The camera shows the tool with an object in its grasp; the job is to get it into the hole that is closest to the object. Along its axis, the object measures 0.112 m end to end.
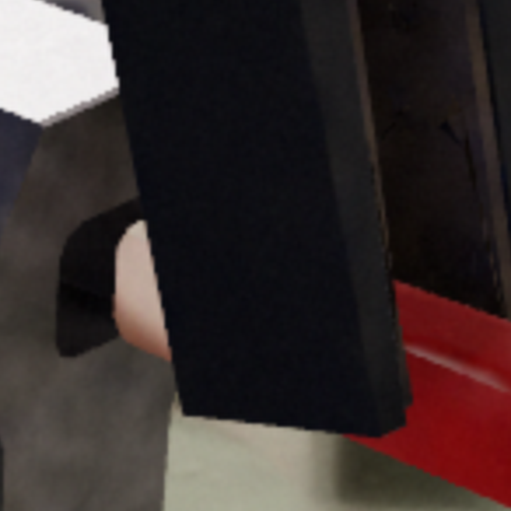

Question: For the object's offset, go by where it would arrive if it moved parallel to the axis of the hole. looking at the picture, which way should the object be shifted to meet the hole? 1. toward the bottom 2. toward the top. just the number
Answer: 1
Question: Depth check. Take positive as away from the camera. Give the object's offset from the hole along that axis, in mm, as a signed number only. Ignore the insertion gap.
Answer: +1.7
